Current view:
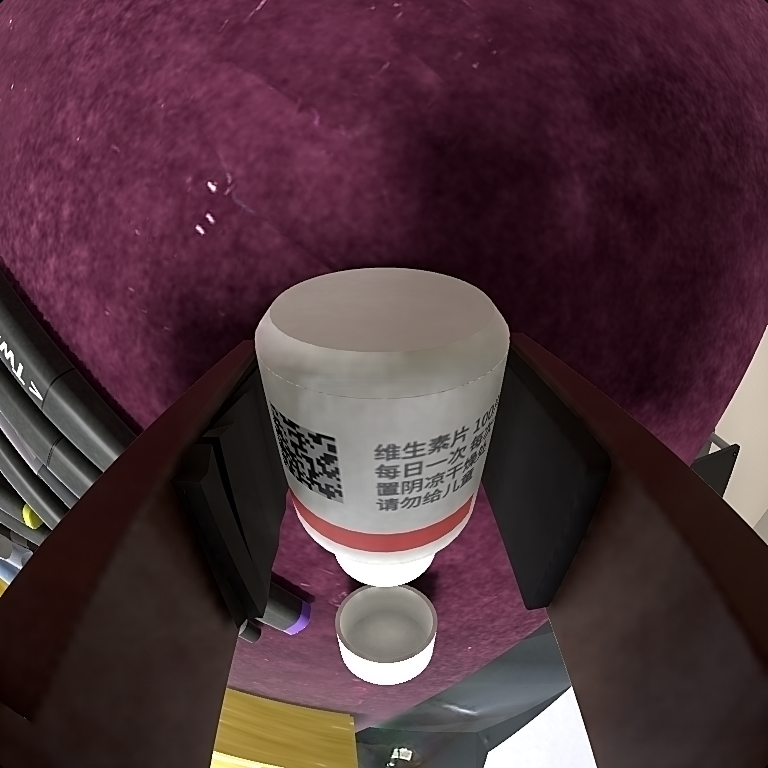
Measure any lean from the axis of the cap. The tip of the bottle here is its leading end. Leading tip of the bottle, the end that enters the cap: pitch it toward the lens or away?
Toward the lens

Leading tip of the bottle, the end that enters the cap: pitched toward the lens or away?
Away

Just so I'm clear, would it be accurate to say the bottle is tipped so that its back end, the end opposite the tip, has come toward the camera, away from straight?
Yes

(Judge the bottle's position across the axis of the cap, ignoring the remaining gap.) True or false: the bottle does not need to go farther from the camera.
True

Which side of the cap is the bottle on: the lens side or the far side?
the far side
